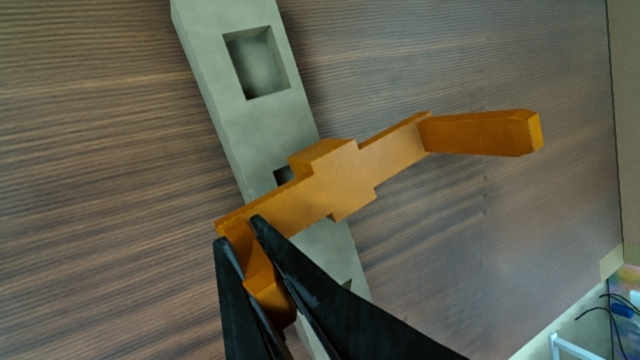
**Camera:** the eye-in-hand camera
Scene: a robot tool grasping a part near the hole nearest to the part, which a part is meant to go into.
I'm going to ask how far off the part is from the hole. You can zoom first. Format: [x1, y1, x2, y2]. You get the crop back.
[230, 30, 500, 300]
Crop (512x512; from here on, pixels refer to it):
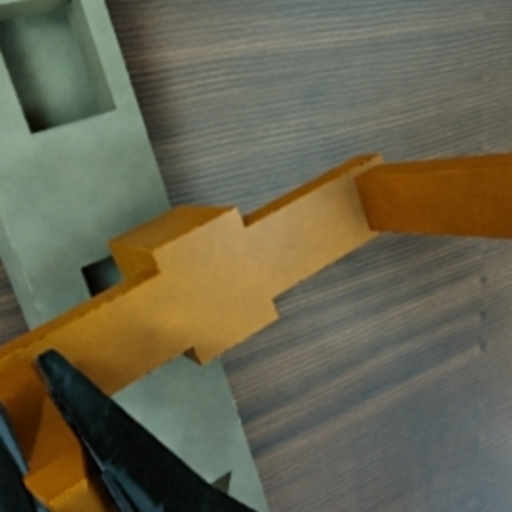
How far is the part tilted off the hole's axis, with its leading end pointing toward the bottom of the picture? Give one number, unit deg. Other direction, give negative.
-4
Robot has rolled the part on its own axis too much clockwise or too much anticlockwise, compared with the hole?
anticlockwise
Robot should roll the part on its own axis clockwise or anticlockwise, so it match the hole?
clockwise
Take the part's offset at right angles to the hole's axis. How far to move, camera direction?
4.6 mm toward the camera.
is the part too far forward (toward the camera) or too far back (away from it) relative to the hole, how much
too far back, 4.6 mm
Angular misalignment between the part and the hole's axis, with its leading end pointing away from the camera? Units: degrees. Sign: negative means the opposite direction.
1
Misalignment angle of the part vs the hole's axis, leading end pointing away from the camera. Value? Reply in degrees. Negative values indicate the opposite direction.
1
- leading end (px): [164, 271]
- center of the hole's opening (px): [139, 303]
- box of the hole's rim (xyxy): [80, 236, 192, 371]
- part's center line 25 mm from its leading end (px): [207, 283]
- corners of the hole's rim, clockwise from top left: [80, 267], [159, 236], [192, 335], [118, 371]
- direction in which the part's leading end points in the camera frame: [-0.40, -0.13, 0.91]
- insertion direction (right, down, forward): [-0.43, -0.07, 0.90]
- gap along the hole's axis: 1.9 mm
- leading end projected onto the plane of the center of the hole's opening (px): [161, 271]
